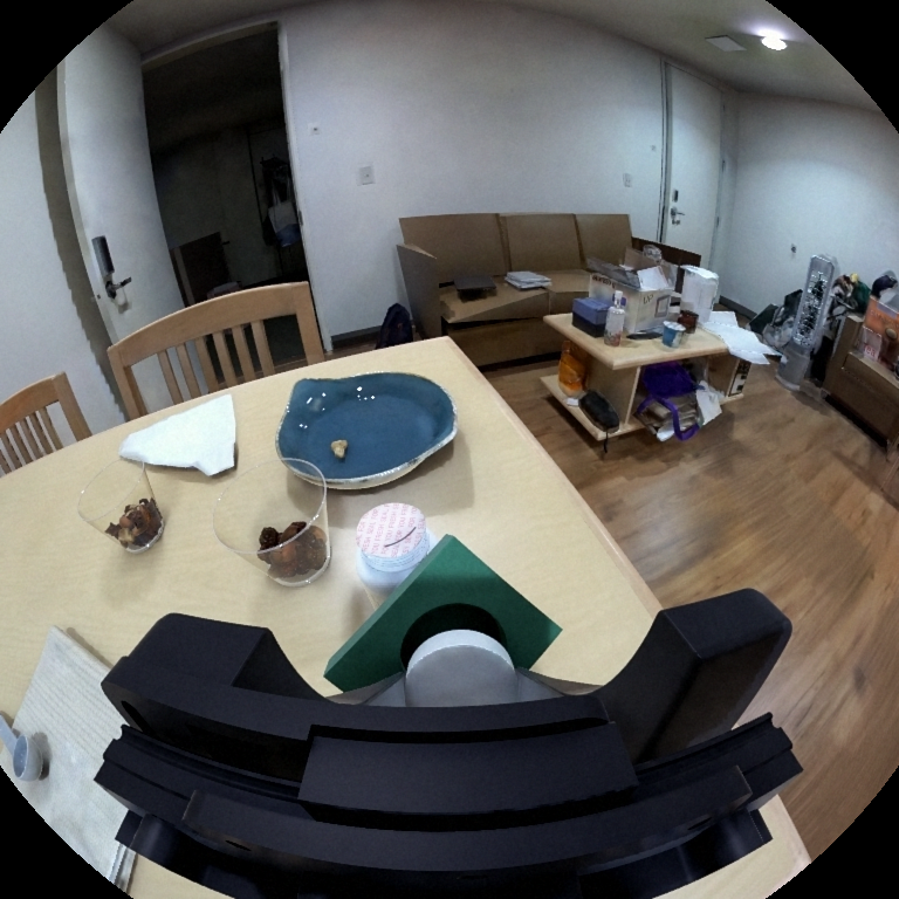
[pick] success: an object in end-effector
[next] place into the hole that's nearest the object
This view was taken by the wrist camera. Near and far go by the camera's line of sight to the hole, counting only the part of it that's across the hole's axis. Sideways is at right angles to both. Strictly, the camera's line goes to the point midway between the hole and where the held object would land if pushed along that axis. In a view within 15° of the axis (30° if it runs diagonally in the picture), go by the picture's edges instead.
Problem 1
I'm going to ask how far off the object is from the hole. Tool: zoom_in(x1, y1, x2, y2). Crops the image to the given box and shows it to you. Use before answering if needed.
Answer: zoom_in(350, 600, 560, 810)
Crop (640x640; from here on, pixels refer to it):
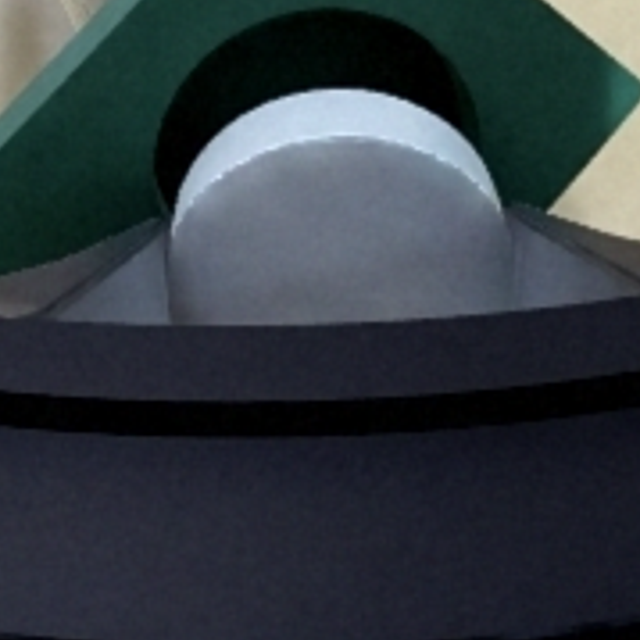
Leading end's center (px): [337, 233]
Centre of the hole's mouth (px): [321, 163]
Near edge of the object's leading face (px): [269, 101]
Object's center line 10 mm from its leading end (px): [339, 266]
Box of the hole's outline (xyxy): [155, 9, 480, 304]
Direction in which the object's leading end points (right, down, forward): [0.00, 0.14, 0.99]
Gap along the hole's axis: 5.0 mm
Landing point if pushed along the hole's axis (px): [330, 220]
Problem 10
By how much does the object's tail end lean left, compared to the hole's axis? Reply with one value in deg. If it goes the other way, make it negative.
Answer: 10
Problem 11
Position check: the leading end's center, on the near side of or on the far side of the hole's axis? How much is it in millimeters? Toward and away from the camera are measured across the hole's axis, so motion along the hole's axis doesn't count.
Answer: 8.7 mm to the far side
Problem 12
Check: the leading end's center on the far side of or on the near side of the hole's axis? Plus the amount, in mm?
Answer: 8.7 mm to the far side
